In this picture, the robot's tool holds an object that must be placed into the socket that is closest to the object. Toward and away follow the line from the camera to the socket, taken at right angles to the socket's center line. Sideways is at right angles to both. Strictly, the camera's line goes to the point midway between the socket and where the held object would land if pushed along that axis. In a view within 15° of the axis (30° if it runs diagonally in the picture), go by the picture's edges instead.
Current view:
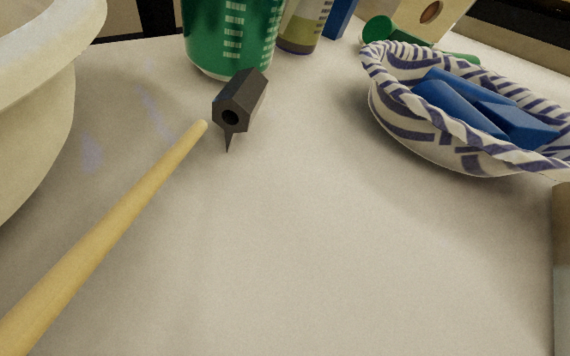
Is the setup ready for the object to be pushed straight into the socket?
Not yet. Swing the object's rear end 17° farther from the camera, pivoting on its leading end. Shift the object 0.71 cm right. Then push it straight in.
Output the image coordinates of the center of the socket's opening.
(230, 117)
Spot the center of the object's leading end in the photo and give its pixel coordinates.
(202, 124)
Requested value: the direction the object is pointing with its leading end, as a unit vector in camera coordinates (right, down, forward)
[0.12, -0.52, 0.85]
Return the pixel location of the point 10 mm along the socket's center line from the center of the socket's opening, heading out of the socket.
(220, 132)
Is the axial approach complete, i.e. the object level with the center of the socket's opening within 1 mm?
no
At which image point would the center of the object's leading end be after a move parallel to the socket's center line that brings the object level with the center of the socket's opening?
(216, 105)
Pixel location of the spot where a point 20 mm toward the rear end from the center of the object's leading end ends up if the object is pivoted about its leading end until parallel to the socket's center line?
(170, 164)
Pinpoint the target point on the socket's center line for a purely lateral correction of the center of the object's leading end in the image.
(217, 137)
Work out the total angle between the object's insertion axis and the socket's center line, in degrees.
17
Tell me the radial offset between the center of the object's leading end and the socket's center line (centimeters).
0.72
